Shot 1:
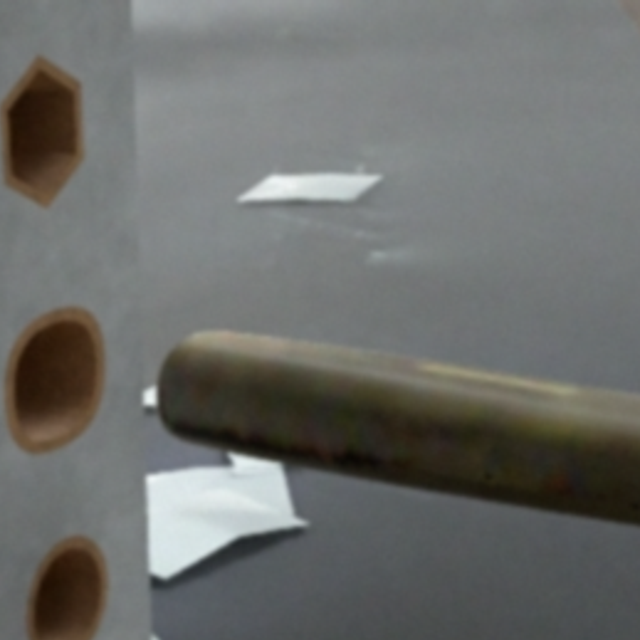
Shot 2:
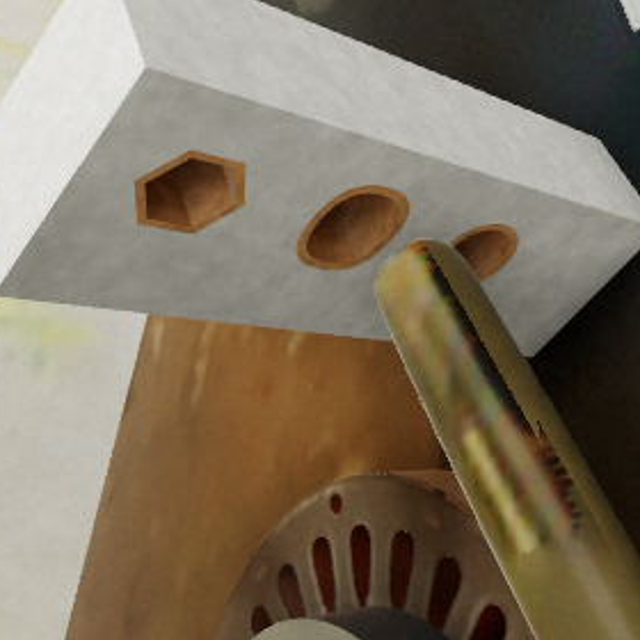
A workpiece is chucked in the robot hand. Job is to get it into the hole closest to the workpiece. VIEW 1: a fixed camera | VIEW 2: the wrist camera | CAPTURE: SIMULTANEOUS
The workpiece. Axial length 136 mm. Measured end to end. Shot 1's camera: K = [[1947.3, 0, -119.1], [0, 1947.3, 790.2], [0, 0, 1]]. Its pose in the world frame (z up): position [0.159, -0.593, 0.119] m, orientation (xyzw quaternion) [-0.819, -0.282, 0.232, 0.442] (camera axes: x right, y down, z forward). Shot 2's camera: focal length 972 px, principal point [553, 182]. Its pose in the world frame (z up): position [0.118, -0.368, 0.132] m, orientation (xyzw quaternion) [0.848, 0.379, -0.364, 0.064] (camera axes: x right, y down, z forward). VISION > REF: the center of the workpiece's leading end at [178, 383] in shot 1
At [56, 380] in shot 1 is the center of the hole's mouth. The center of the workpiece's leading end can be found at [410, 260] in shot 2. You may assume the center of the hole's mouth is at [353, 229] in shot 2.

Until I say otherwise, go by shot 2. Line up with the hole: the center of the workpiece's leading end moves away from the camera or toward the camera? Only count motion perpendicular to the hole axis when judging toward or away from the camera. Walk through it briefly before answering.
Shot 2: leading end at [410, 260], hole at [353, 229]
Shot 1: leading end at [178, 383], hole at [56, 380]
Let g be the gap along the axis, d the offset away from shot 2's camera, and s the offset to the right in shot 2
s ≈ 5.0 mm
In shot 2 it looks 6.8 mm out along the axis: 0.79 g + 0.61 d - 0.01 s = 6.8
In shot 1 it looks -1.6 mm across the axis (down is positive): 0.96 d + 0.29 s = -1.6
Solving: g = 11.1 mm, d = -3.2 mm
=> away
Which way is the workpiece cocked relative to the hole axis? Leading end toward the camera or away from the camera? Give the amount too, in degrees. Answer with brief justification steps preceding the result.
Leading end at [410, 260]
50 mm back along its center line: [596, 616]
If it were straight, that would be at [588, 620]
The difference has a component of 1.1 px away from the camera
At about 2.36 px/mm, that's 1.1 / 2.36 = 0.5 mm
Its rear end leans asin(0.5 / 50) = 1° that way, so its leading end points toward the camera
=> toward, 1°
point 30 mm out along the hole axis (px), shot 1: [306, 419]
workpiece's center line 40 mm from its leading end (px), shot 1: [548, 445]
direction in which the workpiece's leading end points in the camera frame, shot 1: [-0.74, -0.27, 0.62]
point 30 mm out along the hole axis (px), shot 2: [435, 405]
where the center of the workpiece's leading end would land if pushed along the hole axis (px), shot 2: [380, 200]
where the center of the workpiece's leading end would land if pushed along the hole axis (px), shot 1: [90, 370]
